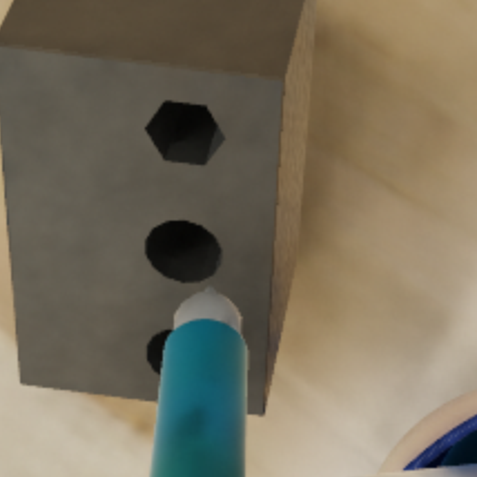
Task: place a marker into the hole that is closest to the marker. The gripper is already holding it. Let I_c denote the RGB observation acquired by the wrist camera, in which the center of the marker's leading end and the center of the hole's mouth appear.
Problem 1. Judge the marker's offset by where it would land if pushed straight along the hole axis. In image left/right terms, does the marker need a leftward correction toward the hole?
Yes
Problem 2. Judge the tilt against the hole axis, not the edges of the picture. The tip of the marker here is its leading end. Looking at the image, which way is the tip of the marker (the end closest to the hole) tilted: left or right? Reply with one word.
left
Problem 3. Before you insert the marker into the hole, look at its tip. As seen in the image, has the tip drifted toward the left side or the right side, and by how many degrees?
The left side, 6 degrees
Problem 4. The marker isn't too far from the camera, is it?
Yes, it is.
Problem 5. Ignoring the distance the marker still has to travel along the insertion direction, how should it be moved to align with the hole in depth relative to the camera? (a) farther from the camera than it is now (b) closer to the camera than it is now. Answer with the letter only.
b
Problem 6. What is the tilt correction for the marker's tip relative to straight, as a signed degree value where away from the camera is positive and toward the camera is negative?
-8°
